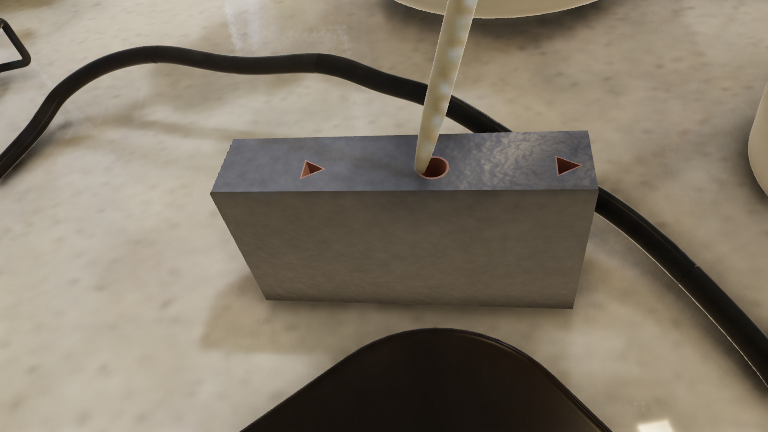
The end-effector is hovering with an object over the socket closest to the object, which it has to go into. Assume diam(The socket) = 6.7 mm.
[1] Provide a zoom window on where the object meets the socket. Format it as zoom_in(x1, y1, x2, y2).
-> zoom_in(340, 60, 500, 220)
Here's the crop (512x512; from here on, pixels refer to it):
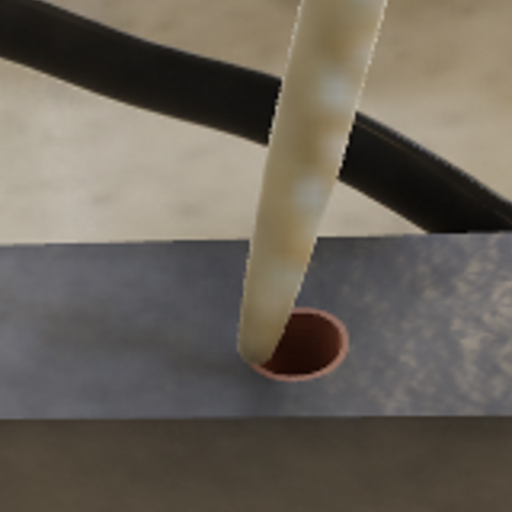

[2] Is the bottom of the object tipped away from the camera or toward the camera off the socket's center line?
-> toward

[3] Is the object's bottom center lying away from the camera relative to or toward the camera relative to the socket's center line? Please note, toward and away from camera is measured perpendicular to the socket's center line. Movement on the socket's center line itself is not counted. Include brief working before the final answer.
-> Bottom at (253, 359), socket at (296, 343)
Gap along the axis ≈ 0.9 mm
Pushed straight in, it lands at (254, 368)
Its miss has a component of 19.6 px toward the camera
Scale that way ≈ 9.43 px/mm
Offset = 19.6 / 9.43 = 2.1 mm
So: toward

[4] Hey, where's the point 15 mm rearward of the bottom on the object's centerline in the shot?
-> (298, 176)

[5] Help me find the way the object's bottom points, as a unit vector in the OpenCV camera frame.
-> [-0.17, 0.79, 0.58]

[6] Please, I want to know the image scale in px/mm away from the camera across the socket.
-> 9.3

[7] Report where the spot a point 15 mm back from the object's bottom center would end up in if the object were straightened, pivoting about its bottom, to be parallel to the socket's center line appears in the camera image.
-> (233, 201)
